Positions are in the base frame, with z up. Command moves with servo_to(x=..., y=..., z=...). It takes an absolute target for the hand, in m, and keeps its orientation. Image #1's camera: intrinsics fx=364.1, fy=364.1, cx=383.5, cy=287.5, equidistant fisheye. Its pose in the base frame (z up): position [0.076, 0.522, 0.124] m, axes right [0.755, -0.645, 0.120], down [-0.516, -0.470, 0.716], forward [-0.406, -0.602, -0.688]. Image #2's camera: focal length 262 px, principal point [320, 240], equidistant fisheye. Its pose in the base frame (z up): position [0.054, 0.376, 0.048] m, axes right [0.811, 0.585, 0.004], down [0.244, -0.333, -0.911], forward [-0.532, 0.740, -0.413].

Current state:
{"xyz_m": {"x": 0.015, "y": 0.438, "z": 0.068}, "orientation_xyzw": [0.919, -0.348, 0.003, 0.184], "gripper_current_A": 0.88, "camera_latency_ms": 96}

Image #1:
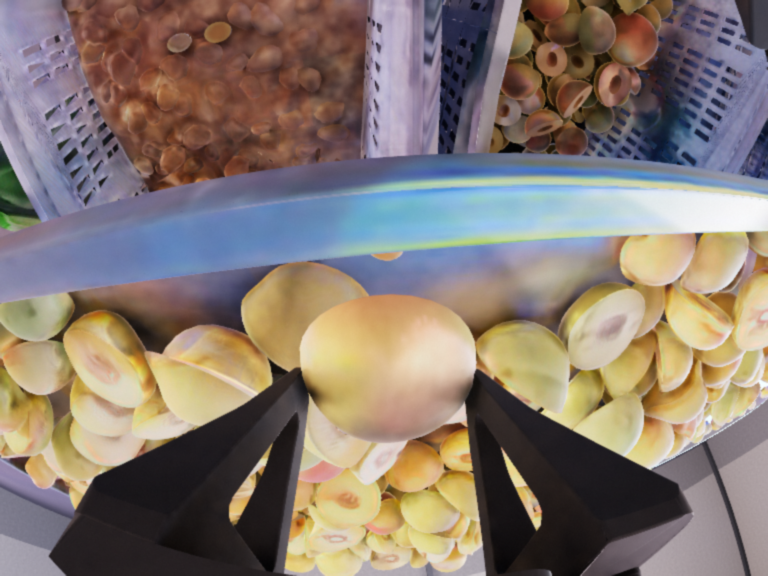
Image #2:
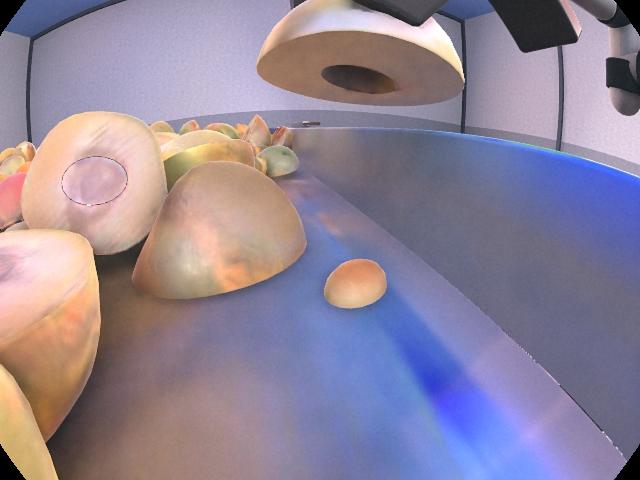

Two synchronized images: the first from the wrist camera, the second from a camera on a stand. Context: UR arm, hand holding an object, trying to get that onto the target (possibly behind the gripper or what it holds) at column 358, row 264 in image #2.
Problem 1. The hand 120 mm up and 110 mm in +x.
servo_to(x=0.125, y=0.438, z=0.188)
